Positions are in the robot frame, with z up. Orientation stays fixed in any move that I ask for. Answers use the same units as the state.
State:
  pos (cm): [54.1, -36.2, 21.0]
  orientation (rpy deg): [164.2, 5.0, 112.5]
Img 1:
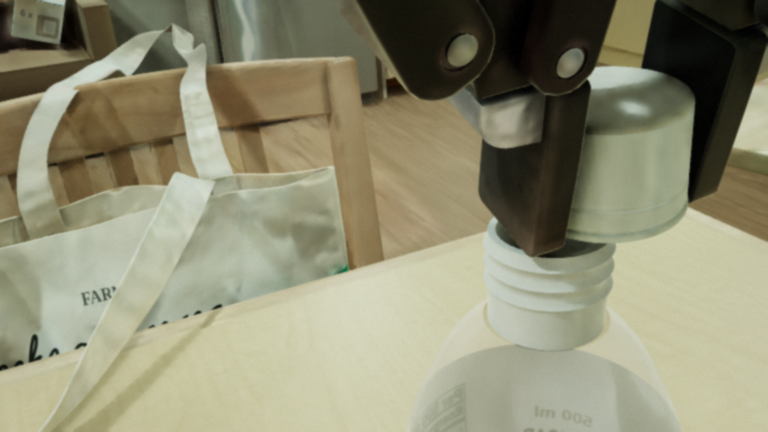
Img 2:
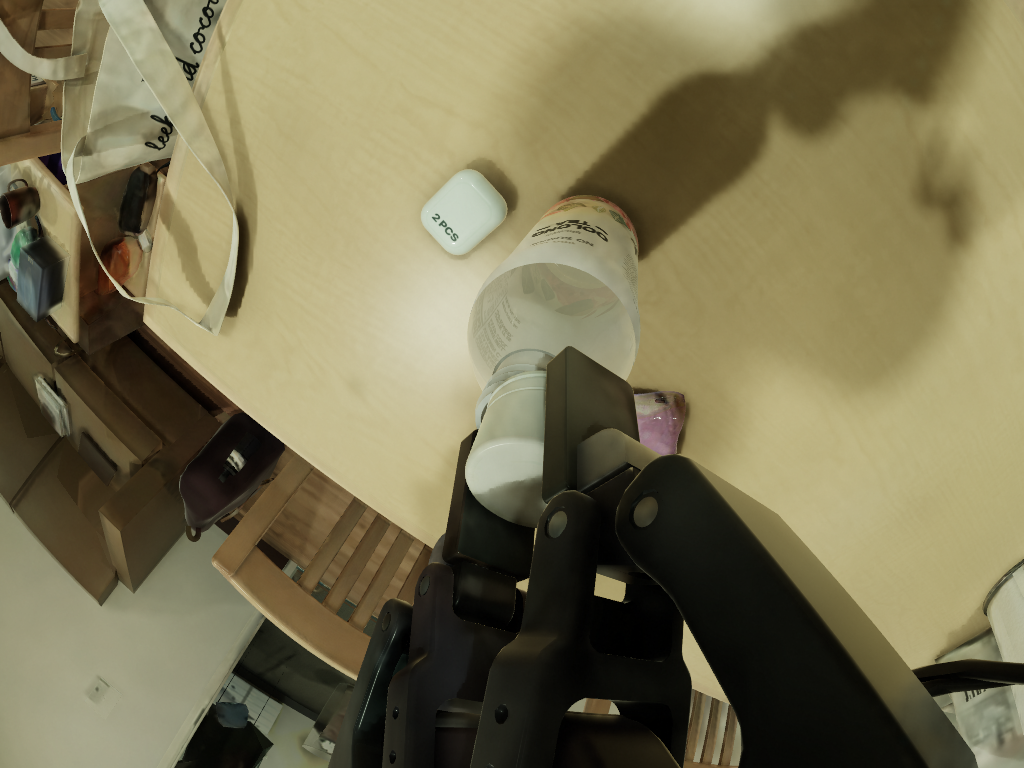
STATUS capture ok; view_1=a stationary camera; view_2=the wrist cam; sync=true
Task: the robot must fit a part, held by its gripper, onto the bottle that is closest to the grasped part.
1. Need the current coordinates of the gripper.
[54.1, -36.2, 21.0]
